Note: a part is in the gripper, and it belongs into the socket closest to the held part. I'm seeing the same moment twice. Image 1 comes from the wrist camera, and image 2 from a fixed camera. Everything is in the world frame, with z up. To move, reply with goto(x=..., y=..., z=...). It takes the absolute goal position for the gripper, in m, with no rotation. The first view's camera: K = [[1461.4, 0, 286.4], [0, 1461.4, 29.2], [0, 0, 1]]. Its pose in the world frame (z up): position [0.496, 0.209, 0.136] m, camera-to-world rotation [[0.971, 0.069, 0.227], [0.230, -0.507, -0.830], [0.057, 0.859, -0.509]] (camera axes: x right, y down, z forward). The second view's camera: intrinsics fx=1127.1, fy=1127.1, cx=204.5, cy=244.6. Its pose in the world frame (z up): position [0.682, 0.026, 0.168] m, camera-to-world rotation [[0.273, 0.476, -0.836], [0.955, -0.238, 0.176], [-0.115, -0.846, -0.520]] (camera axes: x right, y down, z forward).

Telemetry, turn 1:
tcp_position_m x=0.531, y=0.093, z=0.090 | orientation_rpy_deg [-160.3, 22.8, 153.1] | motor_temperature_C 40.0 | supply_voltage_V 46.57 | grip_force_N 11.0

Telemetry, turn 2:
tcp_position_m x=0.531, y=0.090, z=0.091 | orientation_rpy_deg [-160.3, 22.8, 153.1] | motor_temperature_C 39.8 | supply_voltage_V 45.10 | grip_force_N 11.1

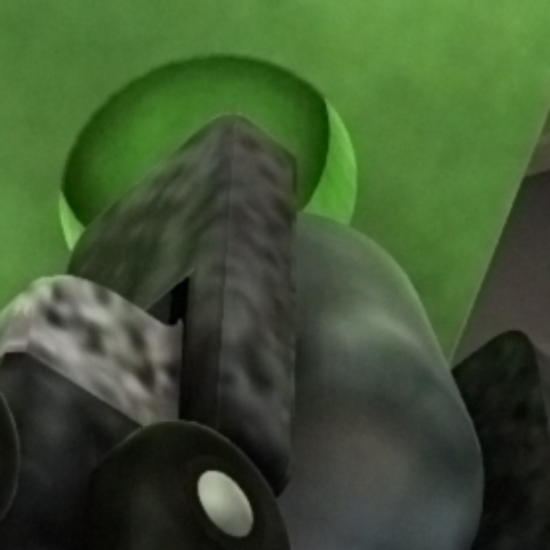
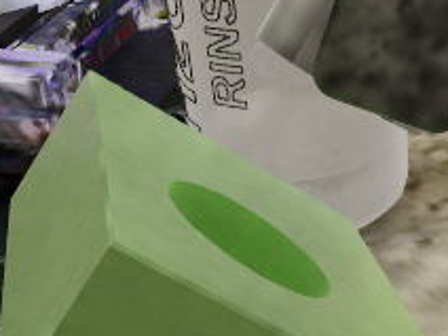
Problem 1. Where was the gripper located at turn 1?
x=0.531, y=0.093, z=0.090
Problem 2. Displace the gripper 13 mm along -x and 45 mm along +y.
goto(x=0.518, y=0.135, z=0.091)
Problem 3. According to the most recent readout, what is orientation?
[-160.3, 22.8, 153.1]
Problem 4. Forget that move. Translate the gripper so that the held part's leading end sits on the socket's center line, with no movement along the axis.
goto(x=0.530, y=0.092, z=0.089)
